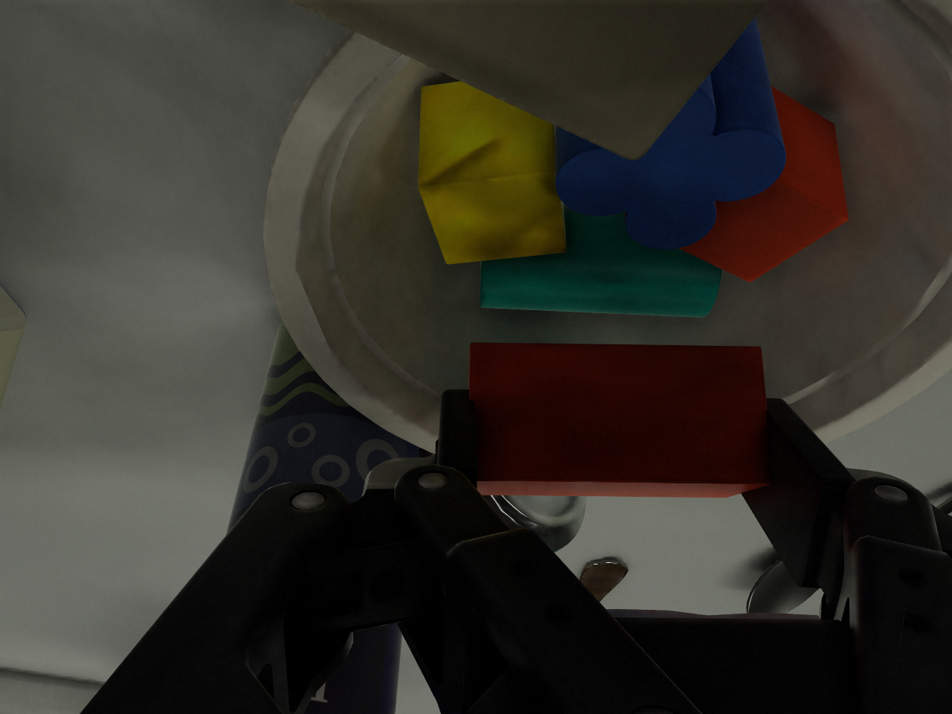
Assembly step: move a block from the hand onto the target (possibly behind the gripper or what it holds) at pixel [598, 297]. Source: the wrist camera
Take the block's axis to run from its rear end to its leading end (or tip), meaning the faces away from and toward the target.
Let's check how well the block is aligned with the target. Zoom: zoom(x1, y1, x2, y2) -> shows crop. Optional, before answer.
zoom(420, 90, 900, 570)
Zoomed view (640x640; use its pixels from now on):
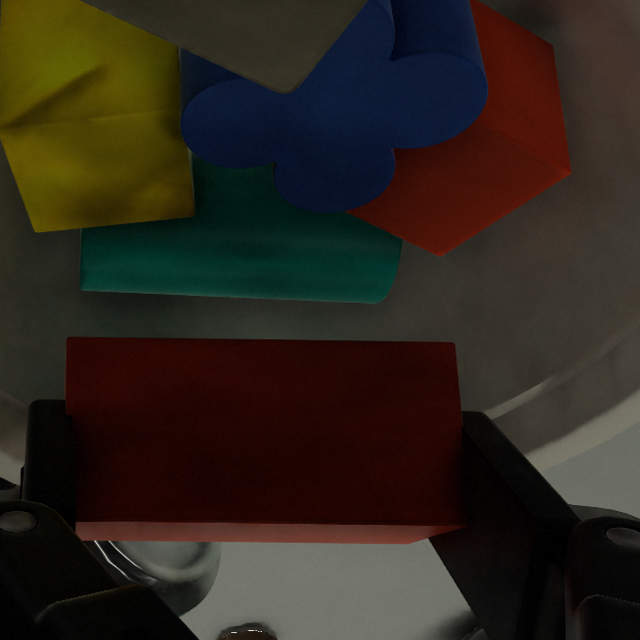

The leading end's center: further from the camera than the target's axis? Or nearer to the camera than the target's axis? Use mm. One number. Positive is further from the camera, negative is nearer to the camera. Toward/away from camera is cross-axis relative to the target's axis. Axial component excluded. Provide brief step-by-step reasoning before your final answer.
Leading end at (245, 362), target at (237, 277)
Gap along the axis ≈ 28.4 mm
Pushed straight on, it lands at (233, 242)
Its miss has a component of 34.4 px nearer to the camera
Scale that way ≈ 3.79 px/mm
Offset = 34.4 / 3.79 = 9.1 mm
=> -9.1

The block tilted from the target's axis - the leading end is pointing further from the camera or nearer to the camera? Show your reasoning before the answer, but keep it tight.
If it were straight, the block would be seen about 51° from end-on
It's seen about 75° from end-on
Its rear end leans 75 - 51 = 24° further from the camera, so its leading end points nearer to the camera
=> Nearer

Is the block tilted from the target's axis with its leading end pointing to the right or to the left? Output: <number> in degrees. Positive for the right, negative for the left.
3

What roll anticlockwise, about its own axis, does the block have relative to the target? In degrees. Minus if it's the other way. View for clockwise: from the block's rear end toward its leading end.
0
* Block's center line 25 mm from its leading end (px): (250, 514)
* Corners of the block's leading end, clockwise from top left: (65, 335), (456, 340), (397, 386), (64, 381)
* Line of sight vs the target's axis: 46 degrees
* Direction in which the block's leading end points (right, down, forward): [0.01, -0.96, 0.26]
